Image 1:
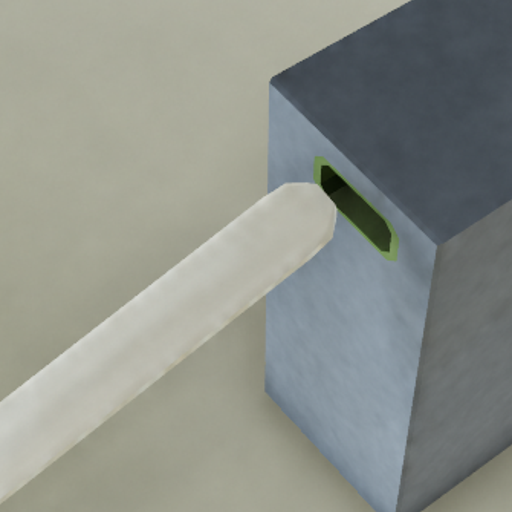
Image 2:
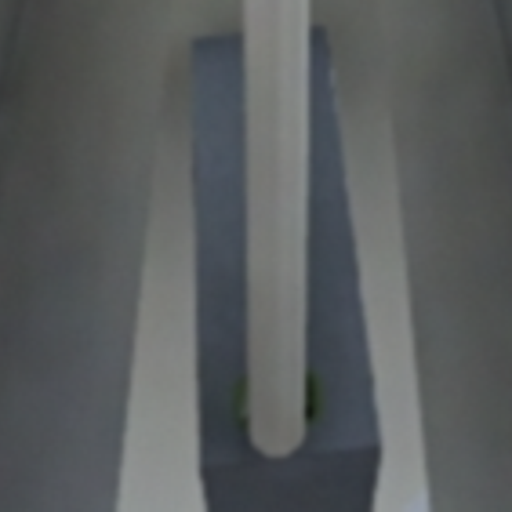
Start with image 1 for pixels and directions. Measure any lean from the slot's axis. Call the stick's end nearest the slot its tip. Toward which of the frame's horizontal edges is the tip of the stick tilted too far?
Toward the top edge

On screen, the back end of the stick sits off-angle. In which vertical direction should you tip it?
Up

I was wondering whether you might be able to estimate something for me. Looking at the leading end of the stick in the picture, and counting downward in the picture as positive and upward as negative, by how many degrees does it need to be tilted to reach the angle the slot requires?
+7°

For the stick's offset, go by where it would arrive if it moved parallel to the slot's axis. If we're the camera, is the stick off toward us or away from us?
toward us

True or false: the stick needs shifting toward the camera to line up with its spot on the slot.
False

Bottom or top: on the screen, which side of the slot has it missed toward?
top

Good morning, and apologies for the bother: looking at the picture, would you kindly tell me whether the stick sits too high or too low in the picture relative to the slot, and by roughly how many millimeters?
Too high, by 2.2 mm

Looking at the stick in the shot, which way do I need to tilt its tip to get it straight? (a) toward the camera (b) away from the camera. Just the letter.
b

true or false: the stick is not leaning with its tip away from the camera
true

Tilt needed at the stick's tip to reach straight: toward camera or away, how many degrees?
Away, 16°
